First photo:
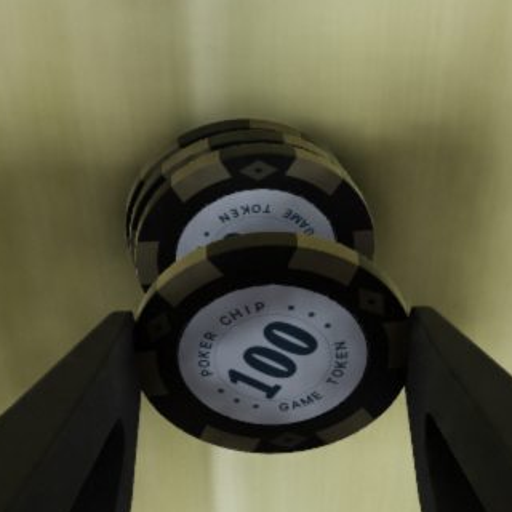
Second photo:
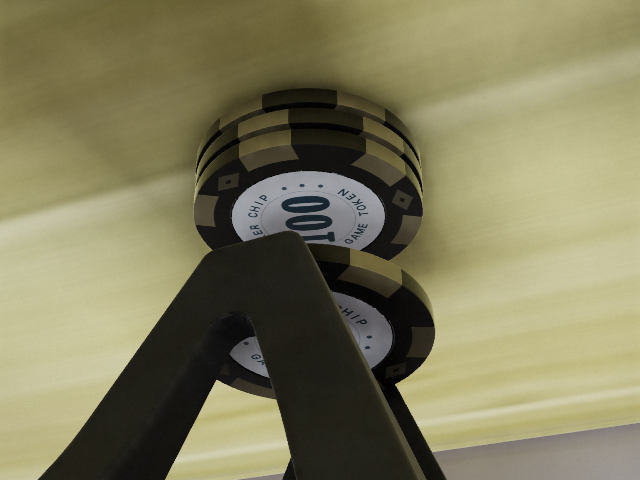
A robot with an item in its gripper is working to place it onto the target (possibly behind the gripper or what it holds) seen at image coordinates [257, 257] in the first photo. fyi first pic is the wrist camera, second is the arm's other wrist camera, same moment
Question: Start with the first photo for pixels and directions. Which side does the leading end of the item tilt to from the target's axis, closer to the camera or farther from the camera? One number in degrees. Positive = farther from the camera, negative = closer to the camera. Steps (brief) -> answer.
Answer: If it were straight, the item would be seen about 44° from end-on
It's seen about 43° from end-on
Its back end leans 44 - 43 = 1° closer to the camera, so its leading end points farther from the camera
=> 1
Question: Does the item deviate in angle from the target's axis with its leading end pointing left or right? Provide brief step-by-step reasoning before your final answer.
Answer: Leading end at (272, 343)
10 mm back along its center line: (273, 395)
If it were straight, that would be at (281, 395)
The difference has a component of 7.4 px left
At about 7.42 px/mm, that's 7.4 / 7.42 = 1.0 mm
Its back end leans asin(1.0 / 10) = 6° that way, so its leading end points right
=> Right
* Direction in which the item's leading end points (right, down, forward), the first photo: [-0.01, -0.53, 0.85]
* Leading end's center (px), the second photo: (307, 323)
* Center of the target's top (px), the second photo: (308, 221)
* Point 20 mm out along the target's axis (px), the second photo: (309, 321)
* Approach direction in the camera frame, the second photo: [-0.01, -0.82, 0.57]
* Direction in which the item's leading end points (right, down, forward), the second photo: [0.01, -0.76, 0.65]
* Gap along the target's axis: 20.3 mm
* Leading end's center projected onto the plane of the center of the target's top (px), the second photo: (307, 221)
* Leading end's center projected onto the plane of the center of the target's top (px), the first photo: (257, 258)
